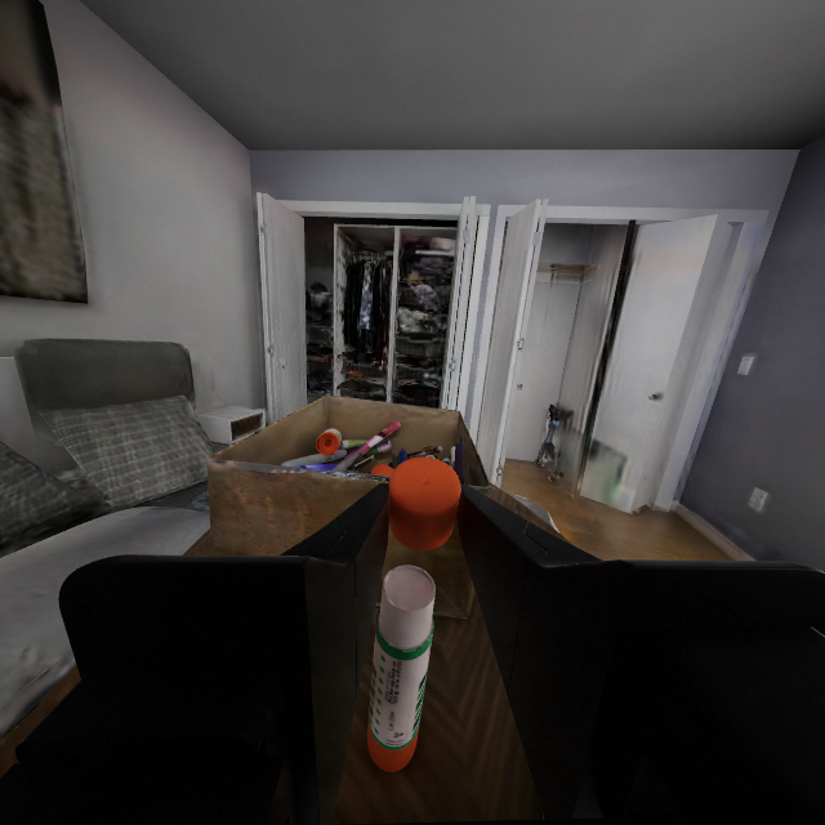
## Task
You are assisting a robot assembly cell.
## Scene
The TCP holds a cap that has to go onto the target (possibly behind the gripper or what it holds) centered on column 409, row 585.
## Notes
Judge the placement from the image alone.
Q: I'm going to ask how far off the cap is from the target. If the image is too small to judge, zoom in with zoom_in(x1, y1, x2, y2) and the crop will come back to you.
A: zoom_in(300, 390, 570, 660)
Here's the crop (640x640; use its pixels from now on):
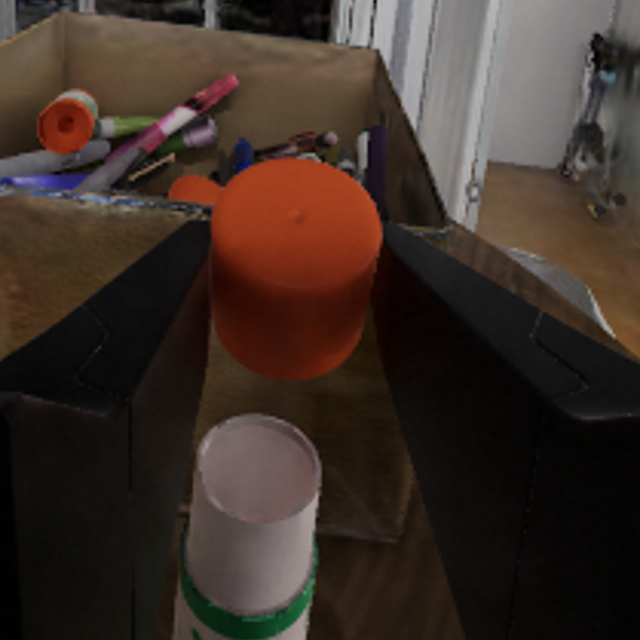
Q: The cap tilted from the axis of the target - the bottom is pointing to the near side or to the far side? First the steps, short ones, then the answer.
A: If it were straight, the cap would be seen about 55° from end-on
It's seen about 32° from end-on
Its upper end leans 55 - 32 = 23° to the near side, so its bottom points to the far side
Answer: far side
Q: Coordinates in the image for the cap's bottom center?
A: (287, 305)
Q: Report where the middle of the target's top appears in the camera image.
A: (258, 463)
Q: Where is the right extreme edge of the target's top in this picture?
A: (321, 473)
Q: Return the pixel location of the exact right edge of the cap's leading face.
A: (364, 315)
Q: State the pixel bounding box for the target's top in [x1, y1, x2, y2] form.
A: [194, 414, 321, 523]
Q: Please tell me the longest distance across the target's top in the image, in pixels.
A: 128
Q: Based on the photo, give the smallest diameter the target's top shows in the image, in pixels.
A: 108
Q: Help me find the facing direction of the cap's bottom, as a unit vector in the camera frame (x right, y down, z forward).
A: [-0.04, 0.80, 0.60]
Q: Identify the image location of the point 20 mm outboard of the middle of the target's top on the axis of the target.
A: (269, 371)
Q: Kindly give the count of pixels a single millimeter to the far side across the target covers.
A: 4.7
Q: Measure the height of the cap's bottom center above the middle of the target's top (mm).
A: 33.4
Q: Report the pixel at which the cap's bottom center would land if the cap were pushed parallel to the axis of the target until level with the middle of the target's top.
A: (268, 464)
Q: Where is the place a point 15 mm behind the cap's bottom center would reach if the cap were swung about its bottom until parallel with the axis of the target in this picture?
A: (297, 225)
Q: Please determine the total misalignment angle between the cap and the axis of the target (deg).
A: 22
